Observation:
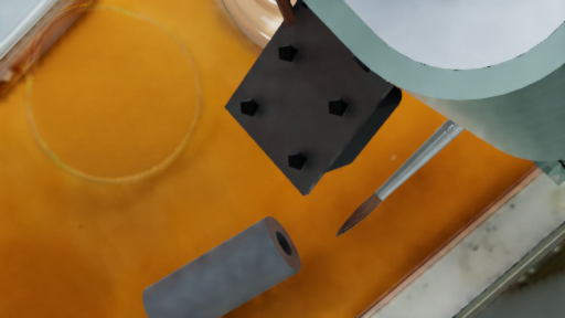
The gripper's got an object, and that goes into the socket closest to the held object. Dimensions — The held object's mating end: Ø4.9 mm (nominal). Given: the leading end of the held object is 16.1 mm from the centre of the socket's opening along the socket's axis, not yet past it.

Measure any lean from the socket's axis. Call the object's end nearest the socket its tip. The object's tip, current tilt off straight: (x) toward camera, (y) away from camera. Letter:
x
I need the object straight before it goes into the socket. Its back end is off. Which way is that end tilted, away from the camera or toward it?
Away from the camera.
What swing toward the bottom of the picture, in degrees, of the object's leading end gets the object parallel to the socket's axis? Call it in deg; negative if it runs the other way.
-13
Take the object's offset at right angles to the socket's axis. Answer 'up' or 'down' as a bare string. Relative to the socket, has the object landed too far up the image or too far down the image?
down
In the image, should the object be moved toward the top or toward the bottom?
Top
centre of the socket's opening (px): x=283, y=243
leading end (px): x=336, y=236
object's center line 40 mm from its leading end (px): x=429, y=149
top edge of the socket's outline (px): x=276, y=231
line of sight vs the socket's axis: 74 degrees
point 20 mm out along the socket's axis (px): x=336, y=212
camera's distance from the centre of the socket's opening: 35.7 cm
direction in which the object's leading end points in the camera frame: [-0.71, 0.68, 0.17]
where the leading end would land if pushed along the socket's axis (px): x=293, y=260
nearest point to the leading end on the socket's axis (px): x=326, y=218
